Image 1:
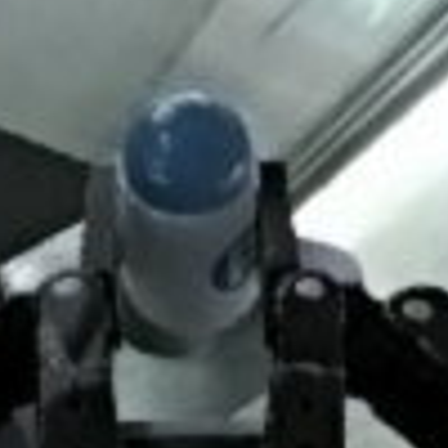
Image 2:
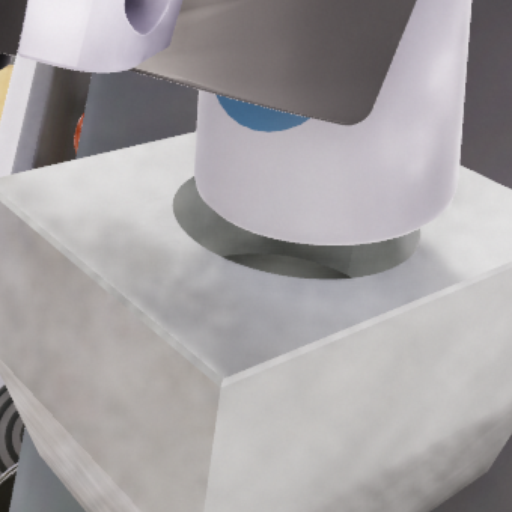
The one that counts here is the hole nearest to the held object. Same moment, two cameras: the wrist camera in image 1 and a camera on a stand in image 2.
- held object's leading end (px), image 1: (193, 276)
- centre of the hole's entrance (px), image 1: (174, 298)
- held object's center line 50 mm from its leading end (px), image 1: (187, 149)
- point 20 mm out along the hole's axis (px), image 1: (172, 248)
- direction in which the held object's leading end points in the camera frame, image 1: [0.00, 0.62, 0.79]
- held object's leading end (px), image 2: (322, 191)
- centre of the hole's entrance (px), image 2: (295, 214)
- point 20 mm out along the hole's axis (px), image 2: (317, 81)
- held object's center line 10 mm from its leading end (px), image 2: (326, 122)
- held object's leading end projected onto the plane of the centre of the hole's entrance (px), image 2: (314, 231)
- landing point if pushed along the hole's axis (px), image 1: (193, 291)
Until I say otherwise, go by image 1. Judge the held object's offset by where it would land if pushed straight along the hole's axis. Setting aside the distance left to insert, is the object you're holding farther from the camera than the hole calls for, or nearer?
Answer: Farther
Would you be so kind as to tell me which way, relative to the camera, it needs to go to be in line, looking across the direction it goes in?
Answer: Toward the camera
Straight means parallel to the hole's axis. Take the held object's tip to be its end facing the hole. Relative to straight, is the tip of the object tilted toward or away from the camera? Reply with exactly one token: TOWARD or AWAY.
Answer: AWAY
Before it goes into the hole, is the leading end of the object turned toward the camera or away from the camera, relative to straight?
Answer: away
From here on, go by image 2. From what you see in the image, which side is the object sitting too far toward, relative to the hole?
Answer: The right
